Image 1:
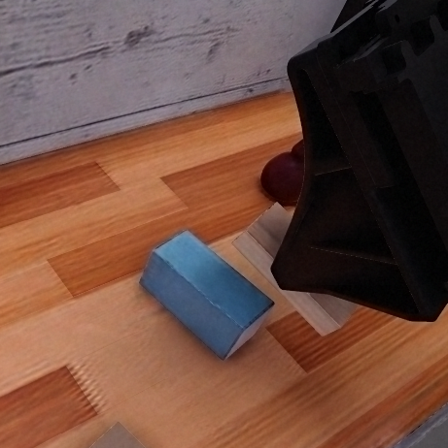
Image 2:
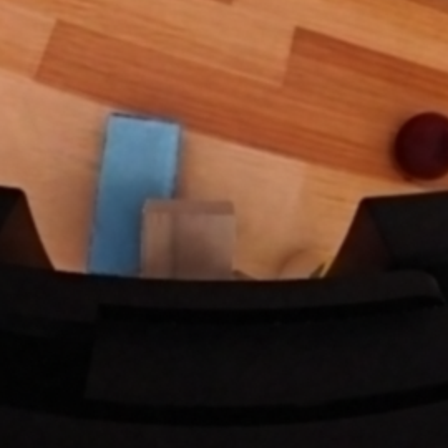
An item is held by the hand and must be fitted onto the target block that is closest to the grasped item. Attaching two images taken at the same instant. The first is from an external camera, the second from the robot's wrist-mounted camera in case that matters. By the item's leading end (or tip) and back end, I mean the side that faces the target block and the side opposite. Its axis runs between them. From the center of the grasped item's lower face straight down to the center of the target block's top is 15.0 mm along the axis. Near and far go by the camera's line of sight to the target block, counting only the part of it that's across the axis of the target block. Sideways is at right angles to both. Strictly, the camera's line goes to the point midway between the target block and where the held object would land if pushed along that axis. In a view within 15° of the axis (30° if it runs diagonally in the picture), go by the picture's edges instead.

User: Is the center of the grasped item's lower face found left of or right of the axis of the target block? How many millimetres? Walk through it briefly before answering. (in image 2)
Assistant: Leading end at [186, 283], target block at [134, 197]
Gap along the axis ≈ 15.0 mm
Pushed straight on, it lands at [181, 275]
Its miss has a component of 47.2 px right
Scale that way ≈ 2.82 px/mm
Offset = 47.2 / 2.82 = 16.7 mm
Answer: Right, 16.7 mm
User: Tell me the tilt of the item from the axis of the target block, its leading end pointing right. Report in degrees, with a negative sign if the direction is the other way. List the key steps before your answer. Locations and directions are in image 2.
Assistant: Leading end at [186, 283]
10 mm back along its center line: [186, 296]
If it were straight, that would be at [190, 289]
The difference has a component of 4.5 px left
At about 3.23 px/mm, that's 4.5 / 3.23 = 1.4 mm
Its back end leans asin(1.4 / 10) = 8° that way, so its leading end points right
Answer: 8
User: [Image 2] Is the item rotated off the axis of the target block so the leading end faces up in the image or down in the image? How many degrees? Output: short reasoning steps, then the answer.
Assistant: Leading end at [186, 283]
10 mm back along its center line: [186, 296]
If it were straight, that would be at [190, 289]
The difference has a component of 7.8 px down in the image
At about 3.0 px/mm, that's 7.8 / 3.0 = 2.6 mm
Its back end leans asin(2.6 / 10) = 15° that way, so its leading end points up in the image
Answer: Up, 15°
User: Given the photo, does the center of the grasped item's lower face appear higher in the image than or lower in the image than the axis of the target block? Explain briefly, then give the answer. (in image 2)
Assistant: Leading end at [186, 283], target block at [134, 197]
Gap along the axis ≈ 15.0 mm
Pushed straight on, it lands at [181, 275]
Its miss has a component of 77.8 px down in the image
Scale that way ≈ 2.7 px/mm
Offset = 77.8 / 2.7 = 28.8 mm
Answer: Lower
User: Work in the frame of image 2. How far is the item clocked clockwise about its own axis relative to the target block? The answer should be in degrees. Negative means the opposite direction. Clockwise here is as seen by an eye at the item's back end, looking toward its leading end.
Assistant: -6
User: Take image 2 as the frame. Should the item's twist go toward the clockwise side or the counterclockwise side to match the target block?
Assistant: clockwise
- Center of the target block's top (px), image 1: [213, 275]
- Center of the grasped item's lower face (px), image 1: [290, 273]
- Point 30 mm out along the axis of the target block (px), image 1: [234, 234]
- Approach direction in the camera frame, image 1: [-0.17, 0.68, 0.71]
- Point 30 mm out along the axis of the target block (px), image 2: [136, 200]
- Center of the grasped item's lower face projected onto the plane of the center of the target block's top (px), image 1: [277, 292]
